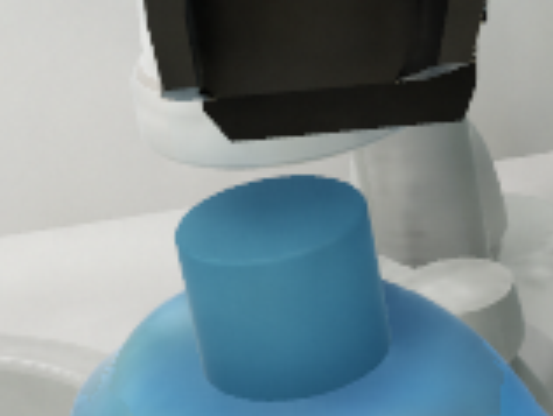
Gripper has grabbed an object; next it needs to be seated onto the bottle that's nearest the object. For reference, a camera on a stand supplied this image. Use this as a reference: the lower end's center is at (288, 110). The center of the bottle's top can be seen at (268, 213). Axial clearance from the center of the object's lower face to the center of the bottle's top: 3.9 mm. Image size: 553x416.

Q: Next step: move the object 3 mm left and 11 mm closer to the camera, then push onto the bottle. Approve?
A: Yes. It's already straight, so go ahead.
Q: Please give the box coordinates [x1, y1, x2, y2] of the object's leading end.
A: [141, 56, 438, 172]
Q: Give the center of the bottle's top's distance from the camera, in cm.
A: 14.6 cm
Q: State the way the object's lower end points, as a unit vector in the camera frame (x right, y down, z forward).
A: [0.19, 0.93, 0.30]
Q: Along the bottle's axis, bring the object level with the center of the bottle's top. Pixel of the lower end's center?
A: (296, 153)
